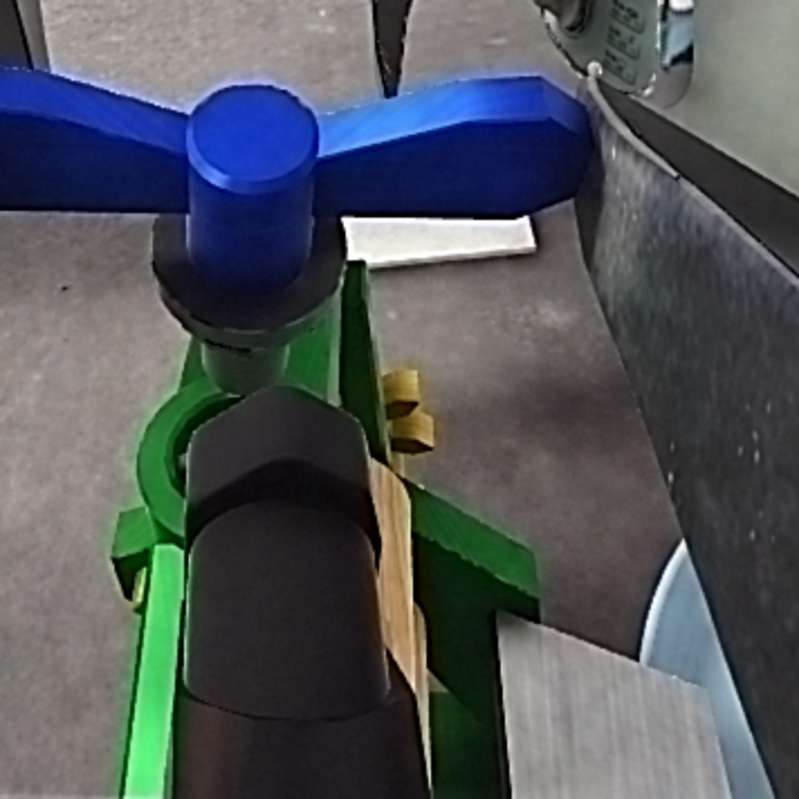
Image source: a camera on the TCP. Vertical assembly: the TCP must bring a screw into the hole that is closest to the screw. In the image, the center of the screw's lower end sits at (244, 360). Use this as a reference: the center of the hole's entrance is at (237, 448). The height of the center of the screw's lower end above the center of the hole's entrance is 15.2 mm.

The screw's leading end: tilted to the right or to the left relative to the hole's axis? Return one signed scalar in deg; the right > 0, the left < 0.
-6
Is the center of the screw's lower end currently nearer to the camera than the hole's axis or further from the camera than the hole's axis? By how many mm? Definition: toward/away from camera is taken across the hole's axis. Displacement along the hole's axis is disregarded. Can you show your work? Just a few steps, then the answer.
Leading end at (244, 360), hole at (237, 448)
Gap along the axis ≈ 15.2 mm
Pushed straight in, it lands at (259, 430)
Its miss has a component of 11.2 px further from the camera
Scale that way ≈ 5.72 px/mm
Offset = 11.2 / 5.72 = 2.0 mm
So: Further, 2.0 mm
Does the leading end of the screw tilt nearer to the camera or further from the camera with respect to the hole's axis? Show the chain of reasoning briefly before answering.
Leading end at (244, 360)
50 mm back along its center line: (252, 144)
If it were straight, that would be at (182, 71)
The difference has a component of 71.2 px nearer to the camera
At about 5.26 px/mm, that's 71.2 / 5.26 = 13.5 mm
Its upper end leans asin(13.5 / 50) = 16° that way, so its leading end points further from the camera
So: Further
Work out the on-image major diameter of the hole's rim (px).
140 px
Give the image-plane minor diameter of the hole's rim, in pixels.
116 px
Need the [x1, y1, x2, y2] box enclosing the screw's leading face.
[201, 321, 287, 401]
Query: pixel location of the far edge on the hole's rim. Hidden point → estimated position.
(225, 393)
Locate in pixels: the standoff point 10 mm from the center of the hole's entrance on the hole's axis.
(226, 402)
